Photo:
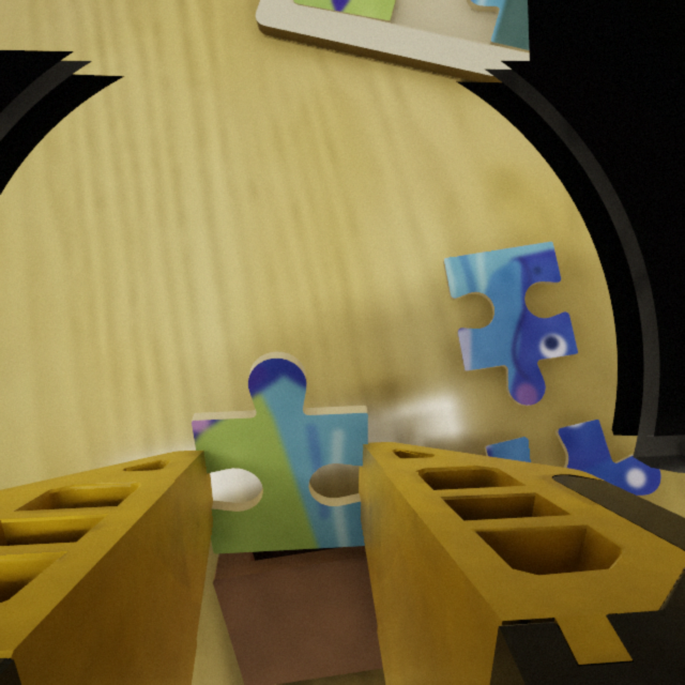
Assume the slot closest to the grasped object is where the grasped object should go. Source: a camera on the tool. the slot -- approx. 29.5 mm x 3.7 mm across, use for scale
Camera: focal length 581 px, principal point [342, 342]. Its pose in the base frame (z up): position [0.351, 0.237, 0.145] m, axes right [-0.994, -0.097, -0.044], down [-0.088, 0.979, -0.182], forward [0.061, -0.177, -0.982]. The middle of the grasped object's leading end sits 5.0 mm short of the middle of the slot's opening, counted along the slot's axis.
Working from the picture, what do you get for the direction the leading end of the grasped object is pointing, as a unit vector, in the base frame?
[-0.07, 0.78, -0.62]
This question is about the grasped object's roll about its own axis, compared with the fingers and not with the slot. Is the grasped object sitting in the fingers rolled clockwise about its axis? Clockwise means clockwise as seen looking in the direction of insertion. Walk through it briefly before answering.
Across its leading end, its midline runs from [214, 549] to [367, 541]
Square in the fingers, that would run from [214, 551] to [366, 539]
So it's rolled about 2° clockwise
Answer: yes
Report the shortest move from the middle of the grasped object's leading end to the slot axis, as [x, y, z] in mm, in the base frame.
[-4.9, -4.0, -4.1]
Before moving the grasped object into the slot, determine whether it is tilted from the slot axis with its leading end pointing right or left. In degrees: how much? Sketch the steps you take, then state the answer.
Leading end at [291, 545]
30 mm back along its center line: [279, 408]
If it were straight, that would be at [257, 402]
The difference has a component of 20.5 px right
At about 6.3 px/mm, that's 20.5 / 6.3 = 3.3 mm
Its back end leans asin(3.3 / 30) = 6° that way, so its leading end points left
Answer: left, 6°
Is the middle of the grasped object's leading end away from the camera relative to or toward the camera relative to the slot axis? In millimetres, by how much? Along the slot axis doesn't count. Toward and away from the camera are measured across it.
toward, 4.0 mm
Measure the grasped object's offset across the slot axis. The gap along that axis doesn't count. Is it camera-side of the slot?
Yes.
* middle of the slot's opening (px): [325, 542]
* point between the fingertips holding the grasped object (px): [285, 477]
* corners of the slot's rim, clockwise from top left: [251, 547], [399, 524], [402, 537], [249, 561]
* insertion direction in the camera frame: [0.14, 0.91, 0.39]
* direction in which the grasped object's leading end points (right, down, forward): [0.02, 0.88, 0.47]
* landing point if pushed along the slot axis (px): [295, 566]
